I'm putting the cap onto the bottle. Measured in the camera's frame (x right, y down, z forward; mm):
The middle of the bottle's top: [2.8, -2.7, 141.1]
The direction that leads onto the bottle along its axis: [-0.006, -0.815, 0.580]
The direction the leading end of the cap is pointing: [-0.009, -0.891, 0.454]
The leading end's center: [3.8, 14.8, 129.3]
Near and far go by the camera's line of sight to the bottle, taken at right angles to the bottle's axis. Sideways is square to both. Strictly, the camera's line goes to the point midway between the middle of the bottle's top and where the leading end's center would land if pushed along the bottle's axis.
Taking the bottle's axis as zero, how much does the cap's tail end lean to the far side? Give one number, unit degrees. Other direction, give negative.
+8
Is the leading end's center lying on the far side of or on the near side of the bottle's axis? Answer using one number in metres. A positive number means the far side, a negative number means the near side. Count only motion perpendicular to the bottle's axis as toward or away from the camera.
+0.0005
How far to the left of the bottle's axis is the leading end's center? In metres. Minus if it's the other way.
-0.0009
